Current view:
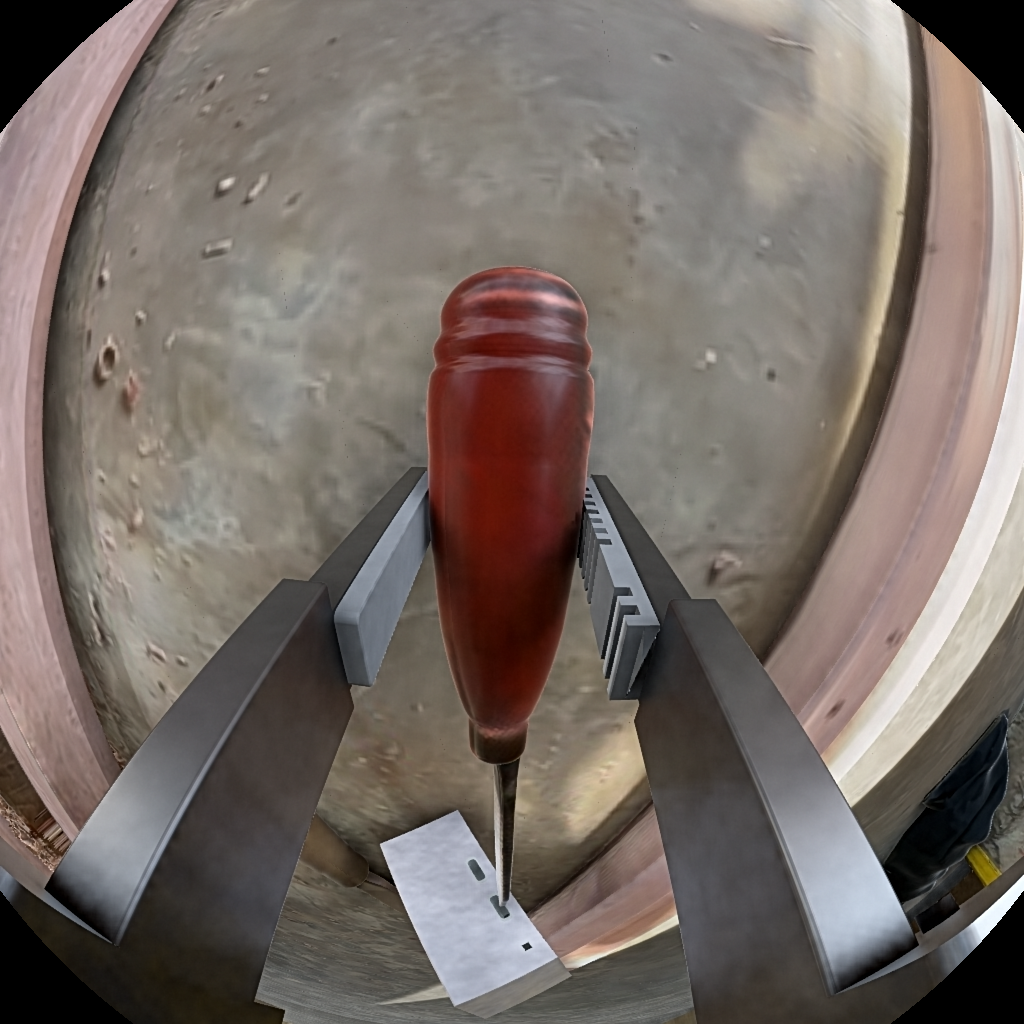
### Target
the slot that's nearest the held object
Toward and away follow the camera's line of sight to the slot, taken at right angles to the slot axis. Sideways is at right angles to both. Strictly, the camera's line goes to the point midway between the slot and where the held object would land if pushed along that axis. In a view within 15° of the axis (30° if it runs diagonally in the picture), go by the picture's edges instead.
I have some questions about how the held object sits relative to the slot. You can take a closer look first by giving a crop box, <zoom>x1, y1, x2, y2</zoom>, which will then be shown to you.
<zoom>440, 850, 550, 960</zoom>
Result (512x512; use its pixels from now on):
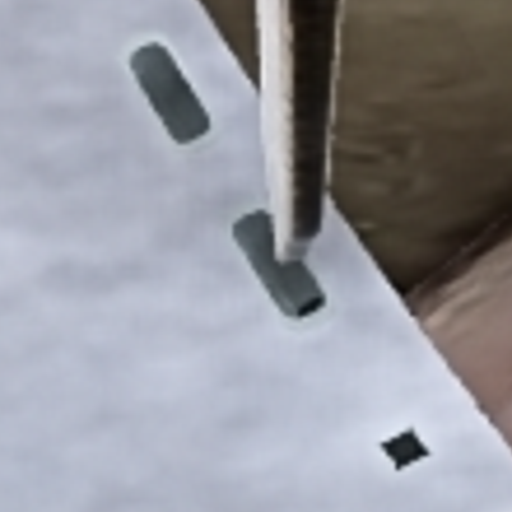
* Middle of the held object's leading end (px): (291, 256)
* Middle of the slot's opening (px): (277, 264)
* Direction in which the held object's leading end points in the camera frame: [-0.03, 0.98, 0.19]
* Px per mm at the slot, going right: 11.9
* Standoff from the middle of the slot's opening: 2 mm
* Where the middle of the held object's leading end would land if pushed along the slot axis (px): (296, 262)
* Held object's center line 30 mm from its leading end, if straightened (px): (194, 119)
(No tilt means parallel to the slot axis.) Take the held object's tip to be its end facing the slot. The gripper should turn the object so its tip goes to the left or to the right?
So the tip goes to the right.
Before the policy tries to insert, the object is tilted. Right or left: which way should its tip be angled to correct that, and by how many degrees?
Right, 15 degrees
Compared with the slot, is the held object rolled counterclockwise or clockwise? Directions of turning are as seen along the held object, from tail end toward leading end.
Clockwise
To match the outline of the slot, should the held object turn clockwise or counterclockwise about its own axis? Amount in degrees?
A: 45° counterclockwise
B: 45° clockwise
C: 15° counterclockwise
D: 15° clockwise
C
